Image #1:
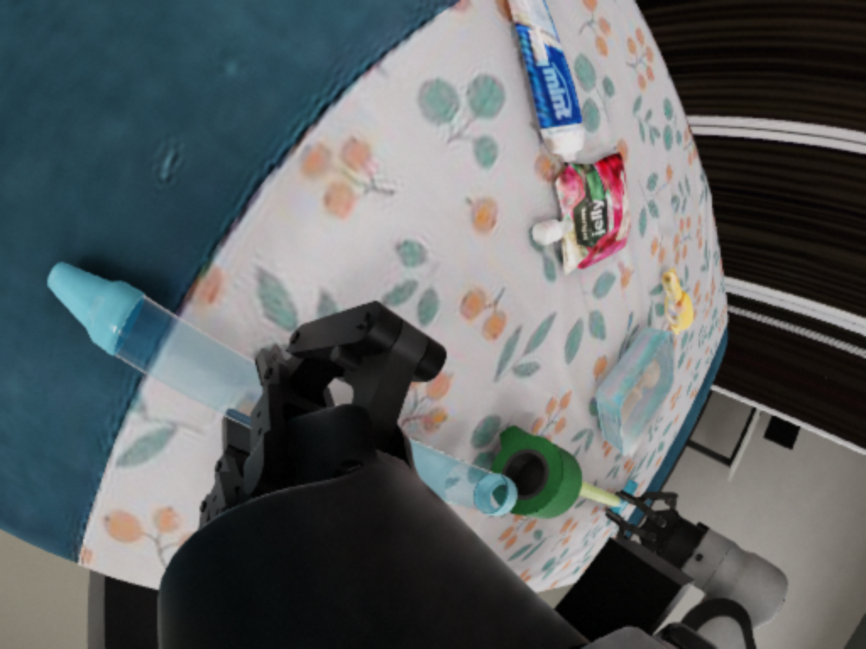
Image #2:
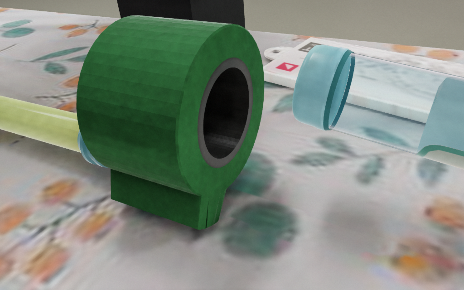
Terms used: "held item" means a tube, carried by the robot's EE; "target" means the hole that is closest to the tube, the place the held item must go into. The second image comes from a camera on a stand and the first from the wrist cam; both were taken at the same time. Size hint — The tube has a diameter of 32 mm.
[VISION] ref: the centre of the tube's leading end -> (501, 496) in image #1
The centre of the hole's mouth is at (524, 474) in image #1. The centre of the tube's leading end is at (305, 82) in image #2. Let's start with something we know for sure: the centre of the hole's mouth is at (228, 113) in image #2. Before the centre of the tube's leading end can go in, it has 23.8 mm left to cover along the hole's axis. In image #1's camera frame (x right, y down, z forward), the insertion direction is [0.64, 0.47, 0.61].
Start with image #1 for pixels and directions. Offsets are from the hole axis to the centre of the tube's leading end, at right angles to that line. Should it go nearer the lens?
No

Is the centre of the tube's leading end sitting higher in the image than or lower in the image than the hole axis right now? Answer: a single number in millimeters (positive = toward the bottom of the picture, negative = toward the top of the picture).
23

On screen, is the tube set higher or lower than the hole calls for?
lower

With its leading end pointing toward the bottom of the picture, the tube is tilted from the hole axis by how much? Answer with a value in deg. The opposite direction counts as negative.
1

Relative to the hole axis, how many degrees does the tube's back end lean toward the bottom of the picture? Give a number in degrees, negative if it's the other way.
-1

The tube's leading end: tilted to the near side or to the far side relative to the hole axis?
near side
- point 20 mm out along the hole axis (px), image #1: (512, 469)
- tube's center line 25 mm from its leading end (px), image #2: (369, 98)
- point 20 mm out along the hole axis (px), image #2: (274, 123)
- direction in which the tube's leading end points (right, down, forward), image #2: [-0.88, -0.30, 0.37]
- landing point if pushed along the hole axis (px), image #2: (251, 74)
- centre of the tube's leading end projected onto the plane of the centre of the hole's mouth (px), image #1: (516, 500)
